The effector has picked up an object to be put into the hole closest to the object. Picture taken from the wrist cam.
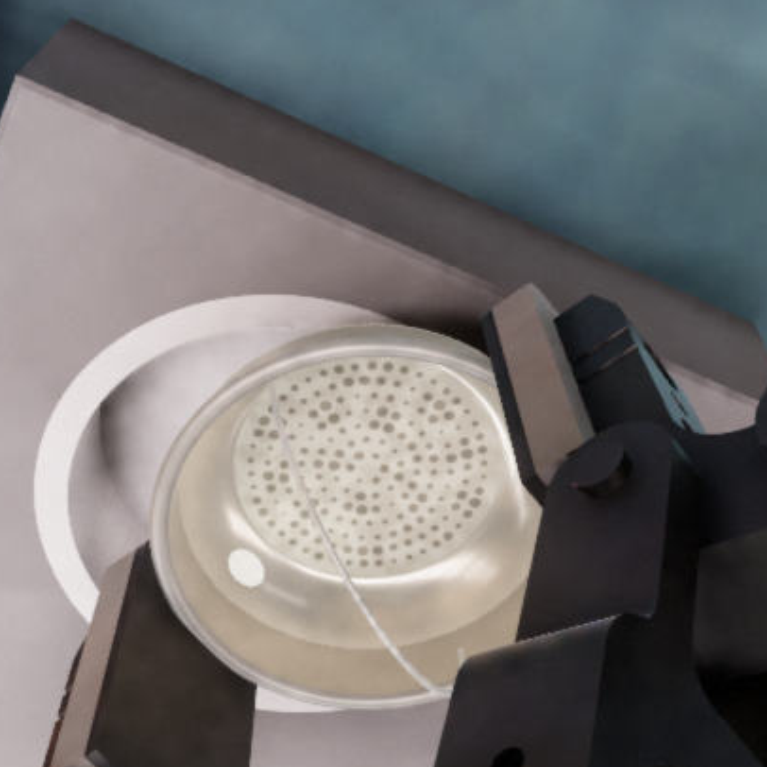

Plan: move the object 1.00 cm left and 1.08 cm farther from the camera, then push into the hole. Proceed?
Not yet. Tilt the object's back end 3.8 degrees left, pivoting on its leading end. Then make that move, and push it straight in.
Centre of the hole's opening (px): (283, 520)
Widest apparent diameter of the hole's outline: 438 px
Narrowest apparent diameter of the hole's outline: 357 px
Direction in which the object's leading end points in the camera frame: [0.00, -0.40, 0.92]
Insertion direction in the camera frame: [0.07, -0.42, 0.91]
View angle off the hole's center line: 37.1 degrees
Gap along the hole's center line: 0.14 cm
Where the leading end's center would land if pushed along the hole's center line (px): (368, 460)
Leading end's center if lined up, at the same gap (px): (282, 527)
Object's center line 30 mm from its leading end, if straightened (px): (358, 630)
